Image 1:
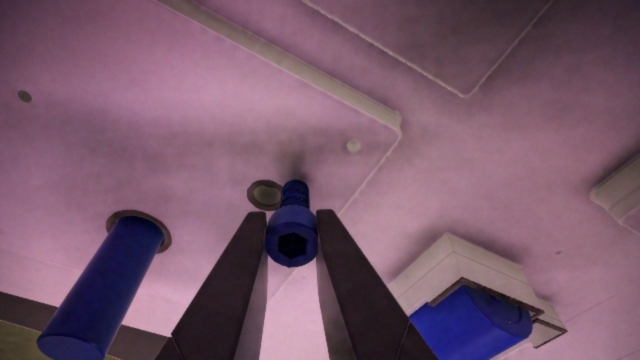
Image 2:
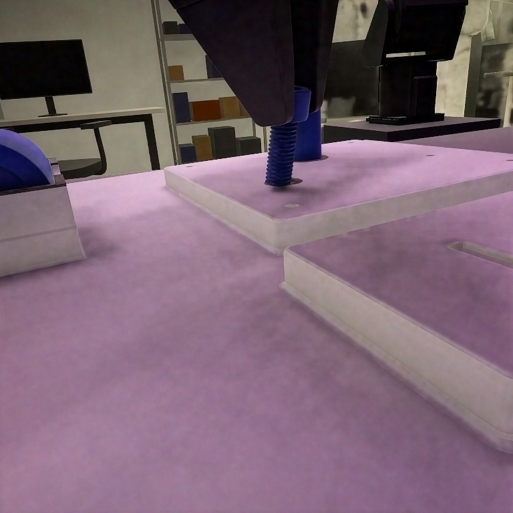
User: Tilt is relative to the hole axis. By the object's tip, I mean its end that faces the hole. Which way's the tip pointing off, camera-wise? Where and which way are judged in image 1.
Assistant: Away from the camera.

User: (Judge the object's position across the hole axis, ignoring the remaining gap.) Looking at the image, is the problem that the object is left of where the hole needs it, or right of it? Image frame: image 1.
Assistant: It's right of it.

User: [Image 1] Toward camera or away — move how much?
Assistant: 5.4 mm away from the camera.

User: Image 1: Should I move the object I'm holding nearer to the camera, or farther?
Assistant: I should move it farther.

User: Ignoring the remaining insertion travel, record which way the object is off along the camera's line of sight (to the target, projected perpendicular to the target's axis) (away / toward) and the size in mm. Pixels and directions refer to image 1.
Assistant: Toward, 5.4 mm
